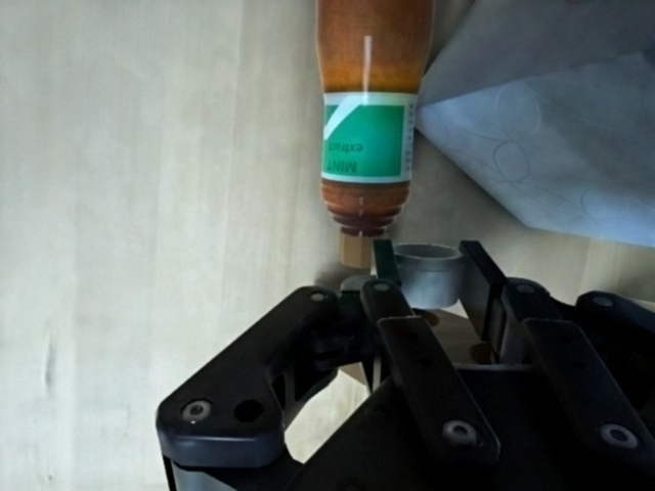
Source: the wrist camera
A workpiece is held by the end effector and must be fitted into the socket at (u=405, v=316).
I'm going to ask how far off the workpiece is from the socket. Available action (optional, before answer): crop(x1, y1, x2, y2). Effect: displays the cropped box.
crop(340, 200, 530, 390)
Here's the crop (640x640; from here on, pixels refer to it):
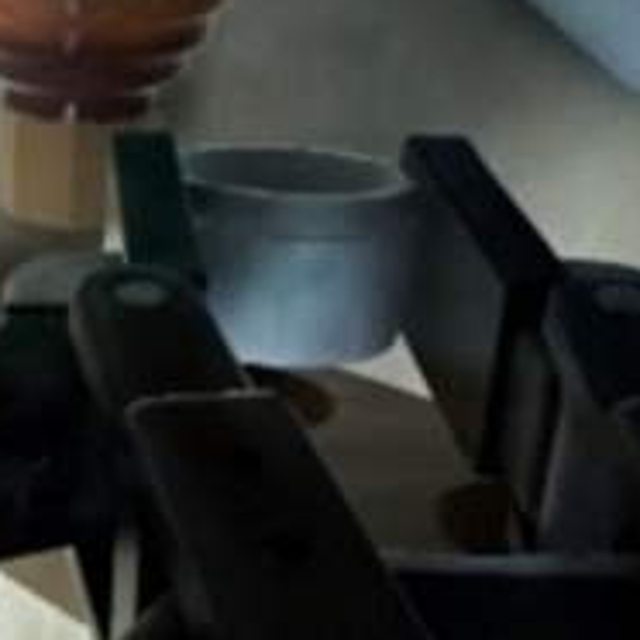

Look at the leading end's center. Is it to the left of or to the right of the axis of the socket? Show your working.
Leading end at (274, 333), socket at (220, 393)
Gap along the axis ≈ 14.5 mm
Pushed straight in, it lands at (265, 450)
Its miss has a component of 48.8 px to the right
Scale that way ≈ 8.1 px/mm
Offset = 48.8 / 8.1 = 6.0 mm
Final answer: Right

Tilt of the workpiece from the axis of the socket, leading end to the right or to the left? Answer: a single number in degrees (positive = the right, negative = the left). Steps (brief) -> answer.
Leading end at (274, 333)
10 mm back along its center line: (279, 250)
If it were straight, that would be at (280, 249)
The difference has a component of 0.5 px to the left
At about 8.82 px/mm, that's 0.5 / 8.82 = 0.1 mm
Its back end leans asin(0.1 / 10) = 1° that way, so its leading end points to the right
Final answer: 1

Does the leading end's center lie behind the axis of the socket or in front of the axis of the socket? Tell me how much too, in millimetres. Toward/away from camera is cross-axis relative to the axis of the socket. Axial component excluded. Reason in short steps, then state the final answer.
Leading end at (274, 333), socket at (220, 393)
Gap along the axis ≈ 14.5 mm
Pushed straight in, it lands at (265, 450)
Its miss has a component of 51.9 px toward the viewer
Scale that way ≈ 2.71 px/mm
Offset = 51.9 / 2.71 = 19.2 mm
Final answer: 19.2 mm in front

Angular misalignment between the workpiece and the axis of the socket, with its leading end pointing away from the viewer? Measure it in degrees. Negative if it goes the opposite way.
1
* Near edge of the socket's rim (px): (215, 433)
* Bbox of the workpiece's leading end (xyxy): [155, 298, 397, 374]
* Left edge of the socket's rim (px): (107, 381)
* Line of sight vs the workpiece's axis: 72°
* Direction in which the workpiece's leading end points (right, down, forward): [-0.02, 0.98, 0.19]
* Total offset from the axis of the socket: 20.1 mm
